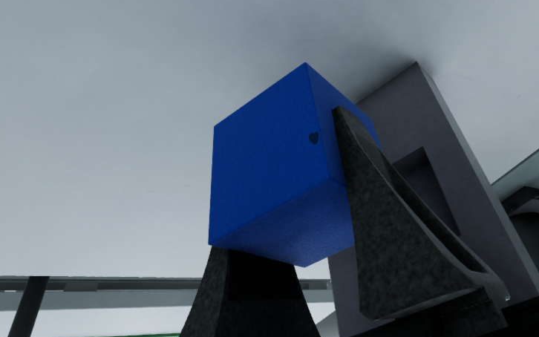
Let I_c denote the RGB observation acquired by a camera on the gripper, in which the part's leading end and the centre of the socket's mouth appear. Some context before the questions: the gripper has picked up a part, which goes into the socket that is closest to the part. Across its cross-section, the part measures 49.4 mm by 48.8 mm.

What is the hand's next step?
Swing the part's rear end 4.5° farther from the camera, pivoting on its leading end. Move the part 4.9 mm up in the image and 0.6 mm closer to the camera. Then slide it straight in.

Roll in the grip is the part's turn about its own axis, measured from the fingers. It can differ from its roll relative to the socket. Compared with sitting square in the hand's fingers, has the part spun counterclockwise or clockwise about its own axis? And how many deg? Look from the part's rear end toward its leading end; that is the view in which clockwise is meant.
Clockwise, 0.3°
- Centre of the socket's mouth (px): x=398, y=208
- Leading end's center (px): x=340, y=190
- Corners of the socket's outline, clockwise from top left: x=351, y=187, x=422, y=145, x=461, y=235, x=372, y=276
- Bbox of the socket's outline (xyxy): [351, 145, 461, 276]
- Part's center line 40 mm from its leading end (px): x=278, y=156
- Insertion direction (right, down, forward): [0.63, 0.46, 0.63]
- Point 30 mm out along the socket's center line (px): x=364, y=190
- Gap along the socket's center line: 43.6 mm
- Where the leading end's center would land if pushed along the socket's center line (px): x=393, y=216
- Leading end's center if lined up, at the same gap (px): x=346, y=180
